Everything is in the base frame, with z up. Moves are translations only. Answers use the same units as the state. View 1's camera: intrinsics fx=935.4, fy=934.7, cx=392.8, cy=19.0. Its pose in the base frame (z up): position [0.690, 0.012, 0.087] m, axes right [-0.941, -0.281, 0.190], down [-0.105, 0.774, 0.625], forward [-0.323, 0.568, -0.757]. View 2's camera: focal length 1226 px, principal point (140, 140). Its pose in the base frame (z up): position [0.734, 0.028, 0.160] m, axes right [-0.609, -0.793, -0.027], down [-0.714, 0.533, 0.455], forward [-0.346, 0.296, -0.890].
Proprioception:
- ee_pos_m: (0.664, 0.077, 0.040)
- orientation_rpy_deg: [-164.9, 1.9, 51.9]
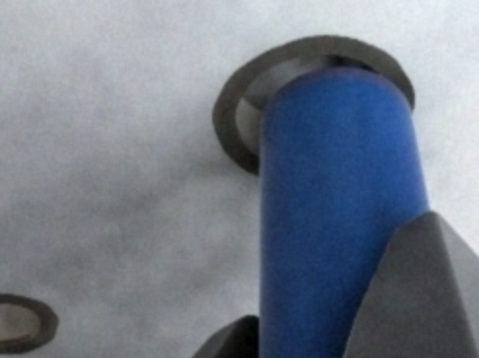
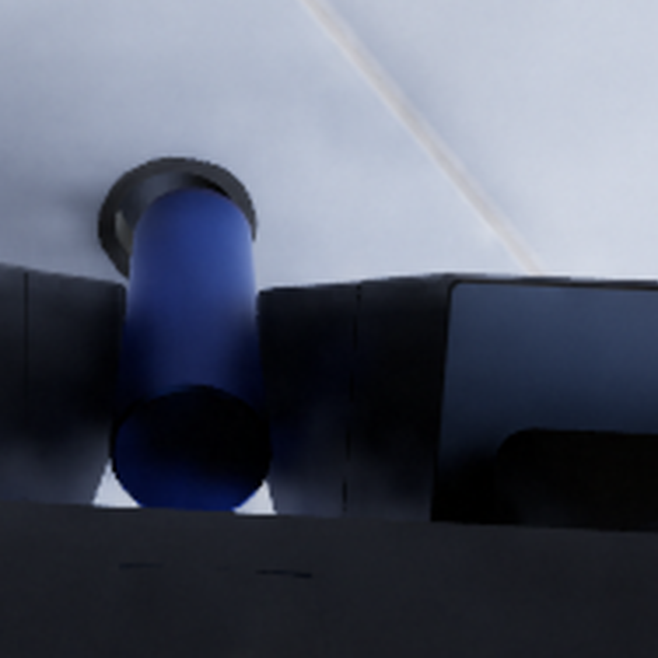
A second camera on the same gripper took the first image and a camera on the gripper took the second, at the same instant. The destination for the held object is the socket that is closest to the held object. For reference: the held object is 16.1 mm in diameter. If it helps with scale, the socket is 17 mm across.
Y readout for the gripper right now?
0.077
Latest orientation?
[-164.9, 1.9, 51.9]
